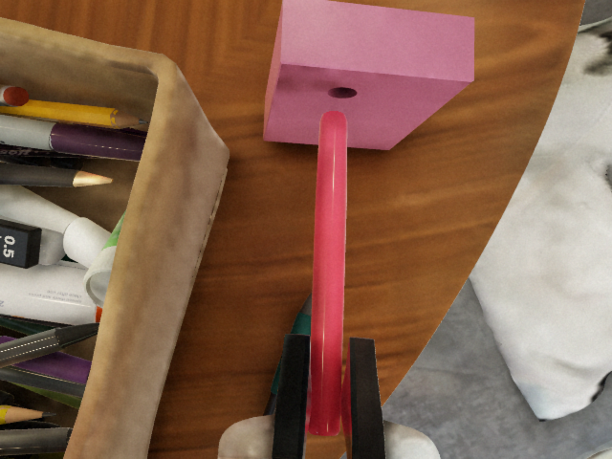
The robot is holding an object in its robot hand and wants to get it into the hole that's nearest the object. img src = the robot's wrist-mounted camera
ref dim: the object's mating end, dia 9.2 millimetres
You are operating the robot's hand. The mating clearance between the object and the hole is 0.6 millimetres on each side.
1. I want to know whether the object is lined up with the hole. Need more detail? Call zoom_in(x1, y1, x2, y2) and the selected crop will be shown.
zoom_in(200, 20, 400, 220)
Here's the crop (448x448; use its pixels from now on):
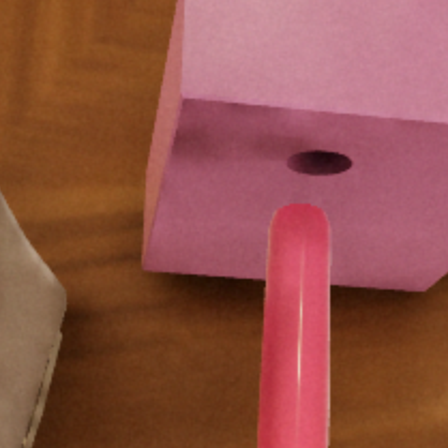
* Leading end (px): [300, 210]
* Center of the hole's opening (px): [318, 163]
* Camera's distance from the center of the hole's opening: 18.3 cm
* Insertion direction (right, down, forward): [0.04, -0.99, 0.10]
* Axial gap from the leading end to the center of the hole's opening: 10.5 mm
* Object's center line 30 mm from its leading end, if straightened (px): [293, 414]
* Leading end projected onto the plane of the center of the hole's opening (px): [302, 140]
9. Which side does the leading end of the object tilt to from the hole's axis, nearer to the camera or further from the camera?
Further
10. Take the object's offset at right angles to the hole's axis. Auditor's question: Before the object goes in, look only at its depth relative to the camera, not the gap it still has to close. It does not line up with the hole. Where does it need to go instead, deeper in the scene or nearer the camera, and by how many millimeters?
Deeper in the scene, 8.8 mm
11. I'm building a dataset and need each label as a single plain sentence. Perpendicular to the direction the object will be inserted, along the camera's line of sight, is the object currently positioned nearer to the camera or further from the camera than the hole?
It is positioned nearer to the camera.
